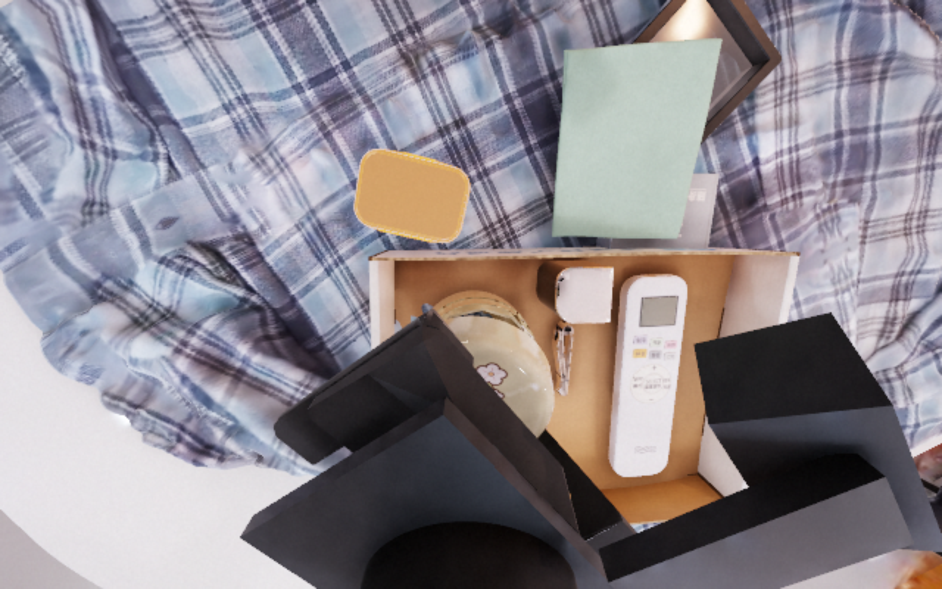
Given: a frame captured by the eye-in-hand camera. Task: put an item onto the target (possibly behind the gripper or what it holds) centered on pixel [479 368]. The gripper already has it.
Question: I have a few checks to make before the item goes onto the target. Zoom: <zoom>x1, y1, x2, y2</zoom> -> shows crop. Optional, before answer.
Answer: <zoom>320, 200, 600, 480</zoom>
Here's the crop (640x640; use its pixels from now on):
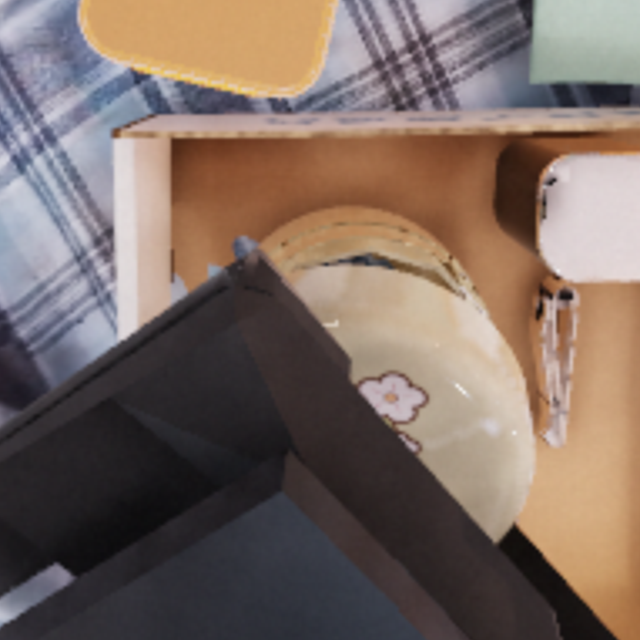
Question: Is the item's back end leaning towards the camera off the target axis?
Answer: no
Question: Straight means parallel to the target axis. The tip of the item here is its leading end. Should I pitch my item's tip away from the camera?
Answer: Yes.
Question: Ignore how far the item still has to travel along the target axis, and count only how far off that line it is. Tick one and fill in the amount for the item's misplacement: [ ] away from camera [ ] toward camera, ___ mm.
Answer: Toward camera, 3.1 mm
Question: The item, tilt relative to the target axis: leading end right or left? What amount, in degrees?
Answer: 14 deg right
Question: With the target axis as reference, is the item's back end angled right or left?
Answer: left
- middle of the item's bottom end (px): (356, 411)
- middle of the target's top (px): (364, 383)
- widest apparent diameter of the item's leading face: 338 px
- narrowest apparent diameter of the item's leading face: 265 px
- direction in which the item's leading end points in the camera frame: [0.10, -0.45, 0.89]
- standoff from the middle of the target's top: 18.9 mm
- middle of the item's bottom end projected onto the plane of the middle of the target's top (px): (348, 375)
